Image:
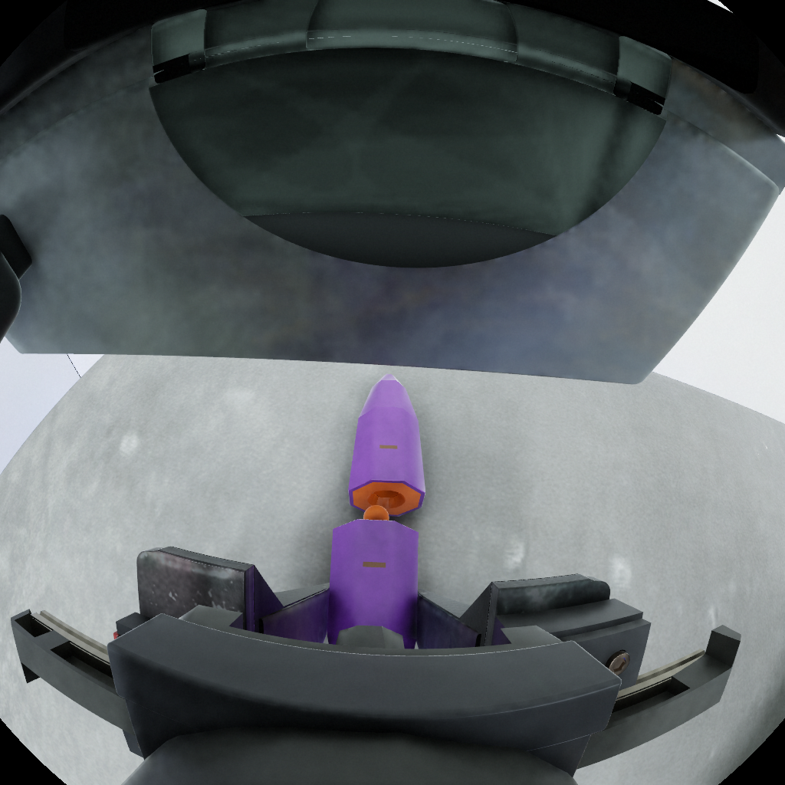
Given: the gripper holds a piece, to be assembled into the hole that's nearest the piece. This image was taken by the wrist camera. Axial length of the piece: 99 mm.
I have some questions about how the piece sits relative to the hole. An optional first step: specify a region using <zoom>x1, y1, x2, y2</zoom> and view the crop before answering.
<zoom>310, 460, 460, 610</zoom>
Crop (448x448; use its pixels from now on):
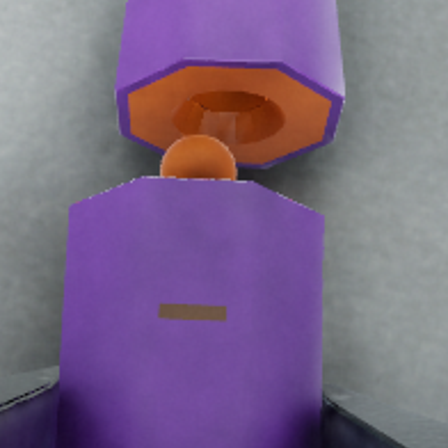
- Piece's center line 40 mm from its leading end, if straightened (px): (190, 403)
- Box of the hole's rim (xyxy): [174, 91, 282, 142]
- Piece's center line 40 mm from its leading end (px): (189, 401)
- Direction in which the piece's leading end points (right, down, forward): [0.01, -0.68, 0.74]
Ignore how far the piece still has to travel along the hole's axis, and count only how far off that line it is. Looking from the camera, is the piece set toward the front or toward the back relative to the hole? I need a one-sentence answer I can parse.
It is set toward the front.
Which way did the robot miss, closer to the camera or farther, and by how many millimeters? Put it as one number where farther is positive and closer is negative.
-3.1 mm
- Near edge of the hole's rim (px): (229, 91)
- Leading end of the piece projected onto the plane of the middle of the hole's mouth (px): (200, 107)
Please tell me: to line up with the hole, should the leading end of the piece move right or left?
Right
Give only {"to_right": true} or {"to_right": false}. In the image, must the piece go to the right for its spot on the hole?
{"to_right": true}
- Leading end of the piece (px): (199, 139)
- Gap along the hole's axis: 5.4 mm
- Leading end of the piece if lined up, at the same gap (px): (227, 149)
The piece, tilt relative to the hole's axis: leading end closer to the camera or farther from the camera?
Farther
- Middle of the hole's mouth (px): (228, 118)
